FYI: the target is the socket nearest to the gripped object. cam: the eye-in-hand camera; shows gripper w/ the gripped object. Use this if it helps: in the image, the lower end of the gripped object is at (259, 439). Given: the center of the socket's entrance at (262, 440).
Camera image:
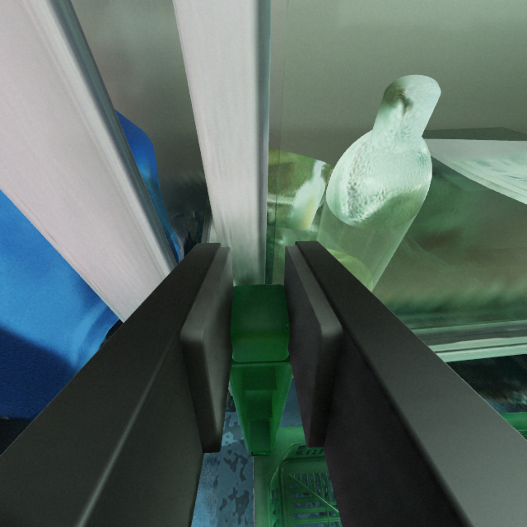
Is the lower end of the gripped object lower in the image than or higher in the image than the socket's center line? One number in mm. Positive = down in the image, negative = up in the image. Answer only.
-0.5

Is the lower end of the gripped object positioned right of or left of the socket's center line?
Left

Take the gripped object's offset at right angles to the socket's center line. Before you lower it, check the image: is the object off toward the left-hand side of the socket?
Yes

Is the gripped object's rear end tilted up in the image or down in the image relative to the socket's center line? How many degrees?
4° up

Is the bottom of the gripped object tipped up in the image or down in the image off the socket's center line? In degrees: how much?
4° down
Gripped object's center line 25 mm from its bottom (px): (259, 433)
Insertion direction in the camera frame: [-0.01, 0.70, 0.72]
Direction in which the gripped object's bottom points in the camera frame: [-0.01, 0.74, 0.67]

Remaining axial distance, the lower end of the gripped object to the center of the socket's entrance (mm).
Can't tell exactly when looking along the axis: probably 0 to 20 mm. A look from the side would settle it.
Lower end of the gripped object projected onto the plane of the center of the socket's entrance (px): (259, 439)
